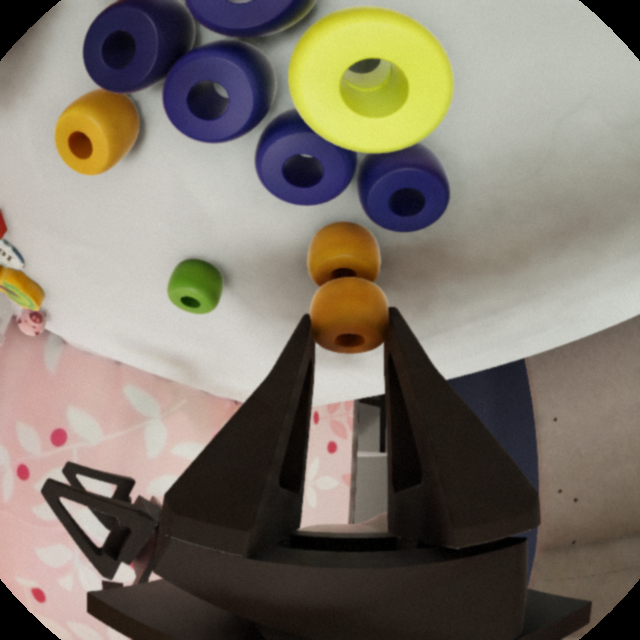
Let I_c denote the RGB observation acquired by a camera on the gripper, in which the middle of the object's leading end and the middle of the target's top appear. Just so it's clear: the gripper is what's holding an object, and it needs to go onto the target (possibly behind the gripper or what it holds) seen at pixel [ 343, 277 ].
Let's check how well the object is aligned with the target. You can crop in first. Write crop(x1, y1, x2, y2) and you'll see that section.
crop(260, 250, 400, 390)
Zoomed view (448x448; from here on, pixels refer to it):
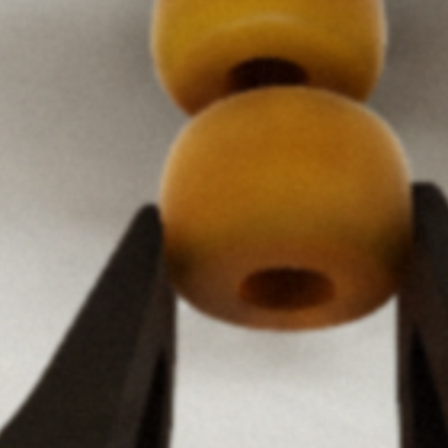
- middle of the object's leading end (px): (286, 147)
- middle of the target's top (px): (267, 86)
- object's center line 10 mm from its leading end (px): (286, 221)
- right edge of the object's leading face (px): (396, 149)
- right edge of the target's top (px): (374, 89)
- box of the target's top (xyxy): [161, 15, 374, 146]
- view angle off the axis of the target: 52°
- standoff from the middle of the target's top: 6.2 mm
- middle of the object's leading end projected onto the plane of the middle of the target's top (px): (287, 104)
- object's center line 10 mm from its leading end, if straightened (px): (285, 222)
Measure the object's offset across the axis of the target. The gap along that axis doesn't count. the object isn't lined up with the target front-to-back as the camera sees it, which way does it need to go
forward, toward the camera
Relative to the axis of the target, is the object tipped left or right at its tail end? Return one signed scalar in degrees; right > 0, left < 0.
1
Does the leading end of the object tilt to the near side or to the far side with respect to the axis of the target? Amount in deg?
far side, 1°
